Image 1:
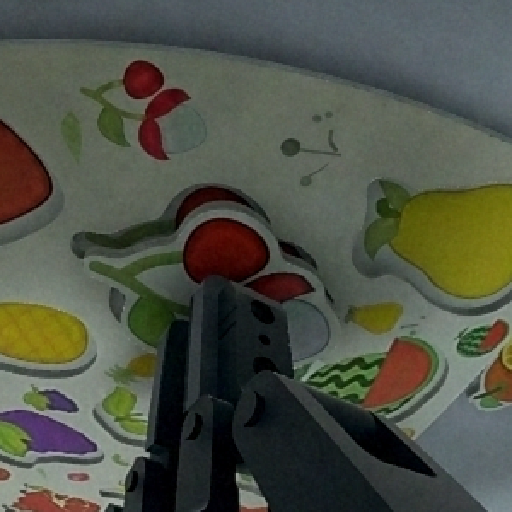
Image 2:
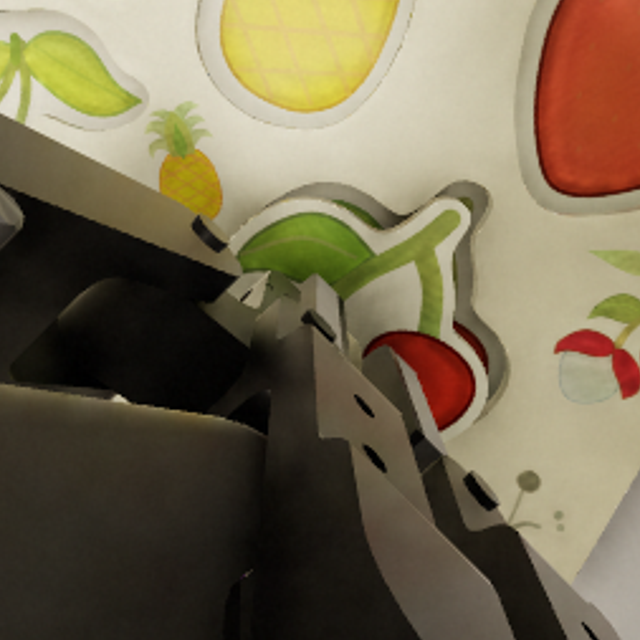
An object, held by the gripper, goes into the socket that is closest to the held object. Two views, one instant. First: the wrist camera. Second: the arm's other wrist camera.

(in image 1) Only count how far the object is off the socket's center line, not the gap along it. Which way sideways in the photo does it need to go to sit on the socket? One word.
left
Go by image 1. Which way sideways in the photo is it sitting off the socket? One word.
right
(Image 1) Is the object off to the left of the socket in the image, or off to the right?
It's off to the right.
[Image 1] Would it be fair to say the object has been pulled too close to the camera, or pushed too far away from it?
pushed
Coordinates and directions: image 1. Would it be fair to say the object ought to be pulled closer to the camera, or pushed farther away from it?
pulled
